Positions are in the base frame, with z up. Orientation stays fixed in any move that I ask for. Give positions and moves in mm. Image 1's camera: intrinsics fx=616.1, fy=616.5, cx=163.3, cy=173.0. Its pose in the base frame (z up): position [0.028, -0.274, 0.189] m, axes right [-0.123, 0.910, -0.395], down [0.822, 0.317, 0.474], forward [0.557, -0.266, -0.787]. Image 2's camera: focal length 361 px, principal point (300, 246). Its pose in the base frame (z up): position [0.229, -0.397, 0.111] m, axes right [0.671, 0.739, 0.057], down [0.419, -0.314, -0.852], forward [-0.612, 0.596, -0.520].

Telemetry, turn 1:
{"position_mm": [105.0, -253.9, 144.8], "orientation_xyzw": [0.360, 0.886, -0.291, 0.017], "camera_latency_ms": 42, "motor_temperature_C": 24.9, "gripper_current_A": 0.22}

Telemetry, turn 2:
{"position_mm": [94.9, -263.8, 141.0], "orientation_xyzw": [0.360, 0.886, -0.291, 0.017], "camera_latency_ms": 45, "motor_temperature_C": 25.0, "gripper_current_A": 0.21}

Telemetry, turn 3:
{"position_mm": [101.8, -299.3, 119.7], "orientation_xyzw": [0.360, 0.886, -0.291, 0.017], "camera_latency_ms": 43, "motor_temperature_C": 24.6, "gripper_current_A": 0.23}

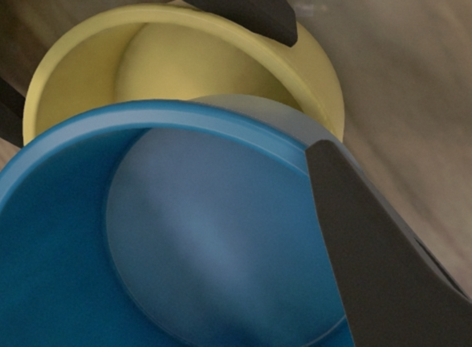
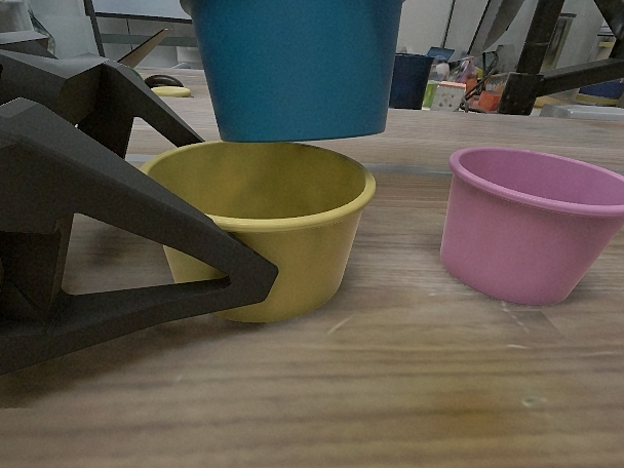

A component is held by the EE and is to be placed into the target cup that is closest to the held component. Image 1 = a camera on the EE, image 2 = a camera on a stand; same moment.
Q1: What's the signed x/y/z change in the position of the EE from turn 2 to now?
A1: [6.9, -35.5, -21.3]
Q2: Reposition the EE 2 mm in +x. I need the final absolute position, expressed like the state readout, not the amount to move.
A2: [103.8, -299.3, 119.7]
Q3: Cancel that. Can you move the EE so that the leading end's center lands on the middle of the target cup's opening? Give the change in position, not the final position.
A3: [-0.2, -21.8, -10.7]
